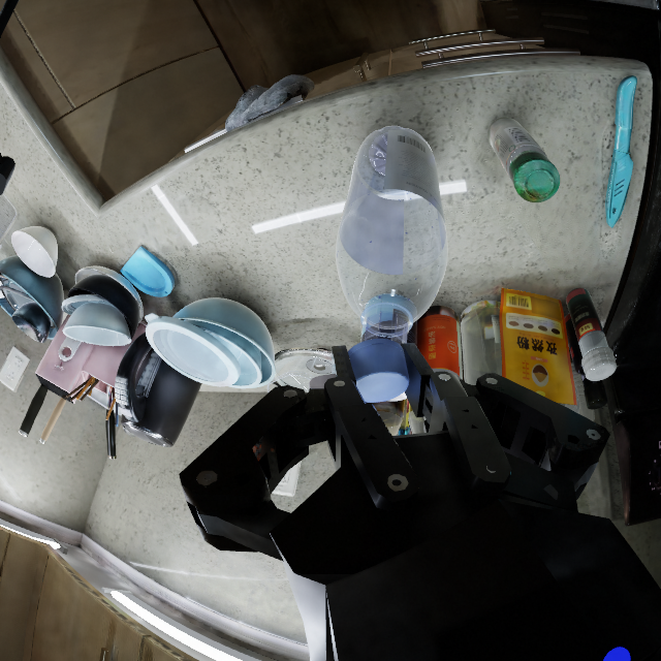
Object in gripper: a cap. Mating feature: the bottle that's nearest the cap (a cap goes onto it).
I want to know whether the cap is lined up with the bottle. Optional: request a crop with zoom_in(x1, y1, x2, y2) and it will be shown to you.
zoom_in(320, 270, 460, 410)
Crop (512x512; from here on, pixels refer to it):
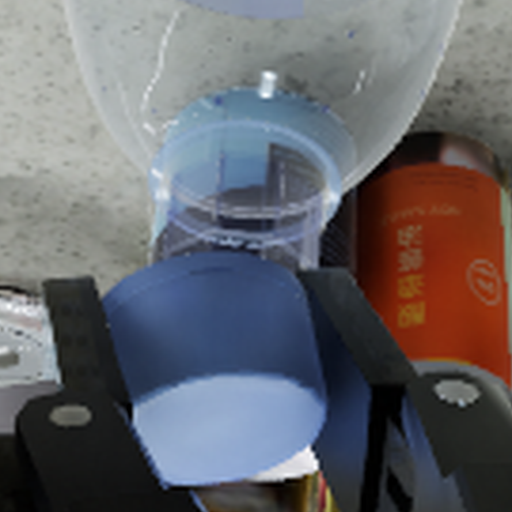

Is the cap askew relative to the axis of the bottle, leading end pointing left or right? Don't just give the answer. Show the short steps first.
Leading end at (199, 318)
10 mm back along its center line: (209, 379)
If it were straight, that would be at (192, 381)
The difference has a component of 16.6 px right
At about 7.52 px/mm, that's 16.6 / 7.52 = 2.2 mm
Its back end leans asin(2.2 / 10) = 13° that way, so its leading end points left
=> left

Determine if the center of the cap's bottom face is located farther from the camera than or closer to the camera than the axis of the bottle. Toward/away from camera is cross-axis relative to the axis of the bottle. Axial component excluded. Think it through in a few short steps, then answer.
Leading end at (199, 318), bottle at (237, 277)
Gap along the axis ≈ 13.7 mm
Pushed straight on, it lands at (208, 239)
Its miss has a component of 34.6 px closer to the camera
Scale that way ≈ 3.95 px/mm
Offset = 34.6 / 3.95 = 8.8 mm
=> closer

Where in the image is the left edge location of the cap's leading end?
(90, 327)

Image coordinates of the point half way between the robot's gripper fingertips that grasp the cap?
(192, 336)

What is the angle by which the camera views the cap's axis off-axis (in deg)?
55

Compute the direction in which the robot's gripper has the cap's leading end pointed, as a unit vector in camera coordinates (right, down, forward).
[-0.05, -0.76, 0.65]

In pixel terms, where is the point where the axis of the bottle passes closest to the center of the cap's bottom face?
(230, 354)
